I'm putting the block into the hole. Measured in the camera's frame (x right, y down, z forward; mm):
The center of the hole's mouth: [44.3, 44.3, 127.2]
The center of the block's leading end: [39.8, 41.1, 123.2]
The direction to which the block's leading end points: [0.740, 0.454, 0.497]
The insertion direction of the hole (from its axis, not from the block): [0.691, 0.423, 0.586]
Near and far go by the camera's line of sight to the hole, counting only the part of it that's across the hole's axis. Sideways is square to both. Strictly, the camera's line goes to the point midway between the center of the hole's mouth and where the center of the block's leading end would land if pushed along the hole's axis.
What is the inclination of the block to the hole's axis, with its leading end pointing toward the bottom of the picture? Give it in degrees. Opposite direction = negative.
1
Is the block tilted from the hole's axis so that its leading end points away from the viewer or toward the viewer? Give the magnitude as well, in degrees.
6° toward
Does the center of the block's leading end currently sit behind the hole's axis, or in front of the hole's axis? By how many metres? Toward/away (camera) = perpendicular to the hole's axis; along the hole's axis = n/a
0.0001 m in front
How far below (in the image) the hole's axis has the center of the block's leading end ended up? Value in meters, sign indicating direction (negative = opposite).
-0.0003
